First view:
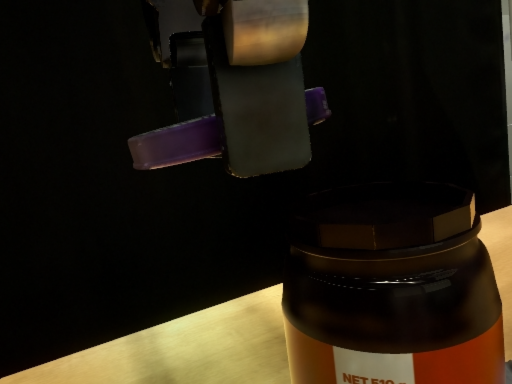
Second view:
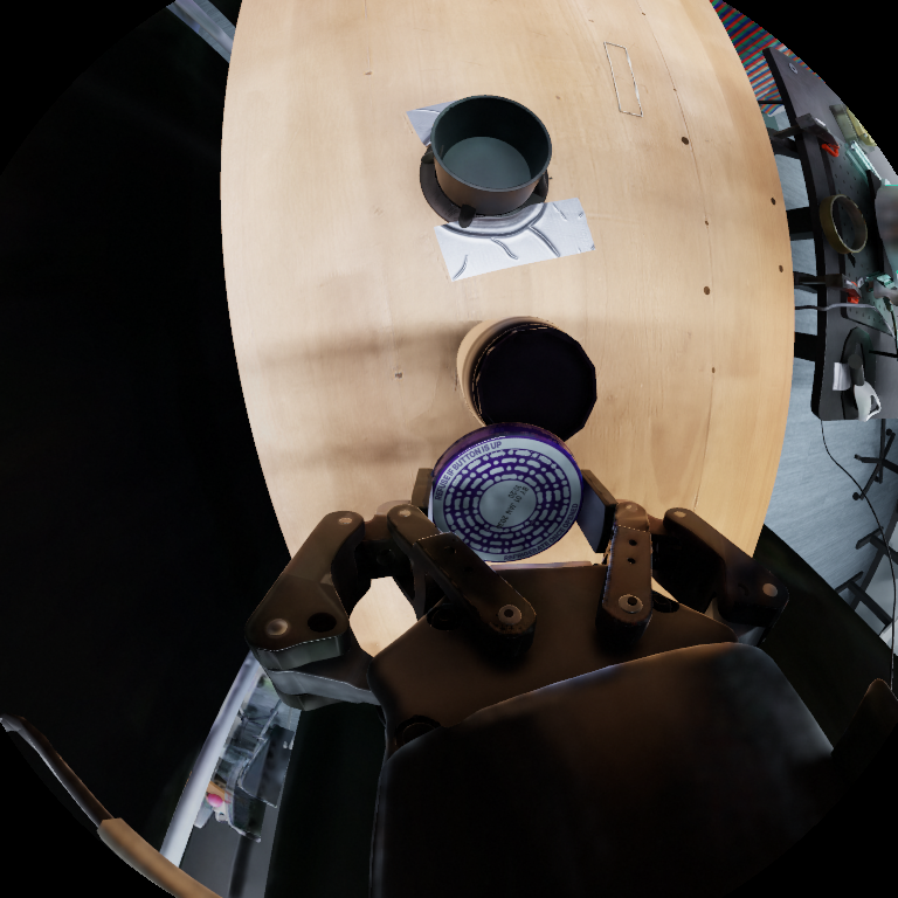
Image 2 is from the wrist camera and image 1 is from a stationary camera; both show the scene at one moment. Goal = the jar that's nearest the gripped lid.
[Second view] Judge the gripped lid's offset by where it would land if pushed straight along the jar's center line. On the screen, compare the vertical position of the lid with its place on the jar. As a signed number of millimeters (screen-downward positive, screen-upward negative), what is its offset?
+40.0 mm
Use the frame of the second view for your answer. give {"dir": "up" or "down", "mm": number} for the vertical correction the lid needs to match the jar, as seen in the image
{"dir": "up", "mm": 40.0}
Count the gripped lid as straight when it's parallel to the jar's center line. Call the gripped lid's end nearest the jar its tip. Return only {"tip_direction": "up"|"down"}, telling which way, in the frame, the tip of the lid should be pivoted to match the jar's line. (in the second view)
{"tip_direction": "down"}
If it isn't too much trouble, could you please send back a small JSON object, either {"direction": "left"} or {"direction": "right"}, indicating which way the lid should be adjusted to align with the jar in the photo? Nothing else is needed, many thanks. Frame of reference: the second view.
{"direction": "right"}
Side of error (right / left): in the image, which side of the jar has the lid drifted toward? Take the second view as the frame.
Left
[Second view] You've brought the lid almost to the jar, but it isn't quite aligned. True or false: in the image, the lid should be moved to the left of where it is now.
False
